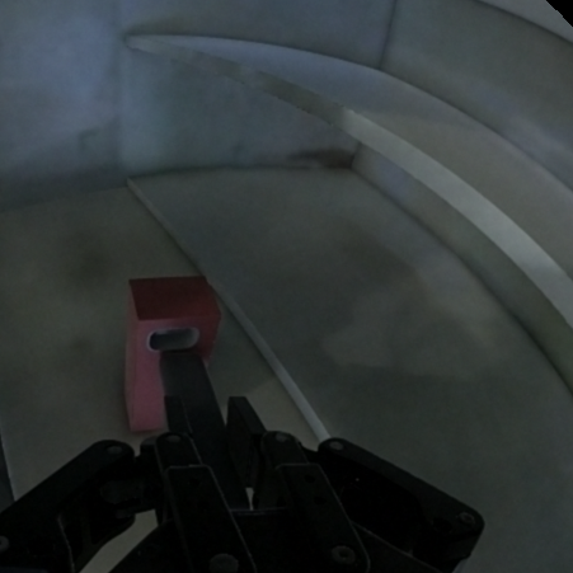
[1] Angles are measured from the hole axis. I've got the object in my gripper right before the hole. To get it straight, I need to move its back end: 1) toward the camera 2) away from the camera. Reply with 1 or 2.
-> 2

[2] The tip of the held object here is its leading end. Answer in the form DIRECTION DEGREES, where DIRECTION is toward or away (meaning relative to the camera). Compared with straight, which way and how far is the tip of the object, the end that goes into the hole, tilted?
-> away 10.9

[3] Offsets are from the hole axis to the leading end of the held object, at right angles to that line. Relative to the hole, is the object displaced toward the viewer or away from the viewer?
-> Away from the viewer

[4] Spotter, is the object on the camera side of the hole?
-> No

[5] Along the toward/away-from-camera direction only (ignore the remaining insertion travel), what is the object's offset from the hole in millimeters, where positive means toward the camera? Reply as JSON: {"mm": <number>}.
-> {"mm": -14.1}
